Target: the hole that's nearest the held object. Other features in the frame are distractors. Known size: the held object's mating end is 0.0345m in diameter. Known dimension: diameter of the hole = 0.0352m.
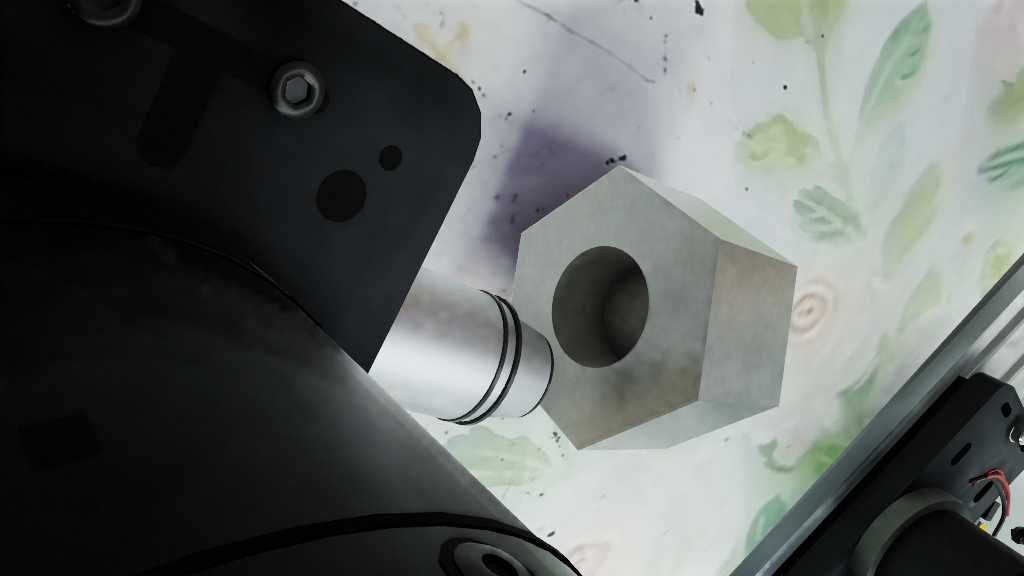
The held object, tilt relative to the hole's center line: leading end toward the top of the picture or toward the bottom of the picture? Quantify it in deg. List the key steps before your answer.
Leading end at [523, 374]
30 mm back along its center line: [434, 345]
If it were straight, that would be at [438, 367]
The difference has a component of 20.3 px toward the top of the picture
At about 4.08 px/mm, that's 20.3 / 4.08 = 5.0 mm
Its tail end leans asin(5.0 / 30) = 10° that way, so its leading end points toward the bottom of the picture
Final answer: down, 10 deg

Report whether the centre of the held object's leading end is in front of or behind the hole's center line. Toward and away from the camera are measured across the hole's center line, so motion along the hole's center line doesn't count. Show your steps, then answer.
Leading end at [523, 374], hole at [597, 306]
Gap along the axis ≈ 20.6 mm
Pushed straight in, it lands at [572, 378]
Its miss has a component of 15.3 px away from the viewer
Scale that way ≈ 2.68 px/mm
Offset = 15.3 / 2.68 = 5.7 mm
Final answer: behind

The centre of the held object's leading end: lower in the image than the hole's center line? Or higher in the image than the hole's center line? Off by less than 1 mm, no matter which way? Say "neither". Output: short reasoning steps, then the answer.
Leading end at [523, 374], hole at [597, 306]
Gap along the axis ≈ 20.6 mm
Pushed straight in, it lands at [572, 378]
Its miss has a component of 74.6 px toward the bottom of the picture
Scale that way ≈ 3.47 px/mm
Offset = 74.6 / 3.47 = 21.5 mm
Final answer: lower

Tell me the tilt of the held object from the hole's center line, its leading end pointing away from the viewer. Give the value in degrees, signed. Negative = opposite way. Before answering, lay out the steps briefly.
Leading end at [523, 374]
30 mm back along its center line: [434, 345]
If it were straight, that would be at [438, 367]
The difference has a component of 9.5 px away from the viewer
At about 2.59 px/mm, that's 9.5 / 2.59 = 3.7 mm
Its tail end leans asin(3.7 / 30) = 7° that way, so its leading end points toward the viewer
Final answer: -7

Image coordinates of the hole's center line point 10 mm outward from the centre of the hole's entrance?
[575, 302]

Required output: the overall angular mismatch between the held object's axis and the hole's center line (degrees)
12 deg
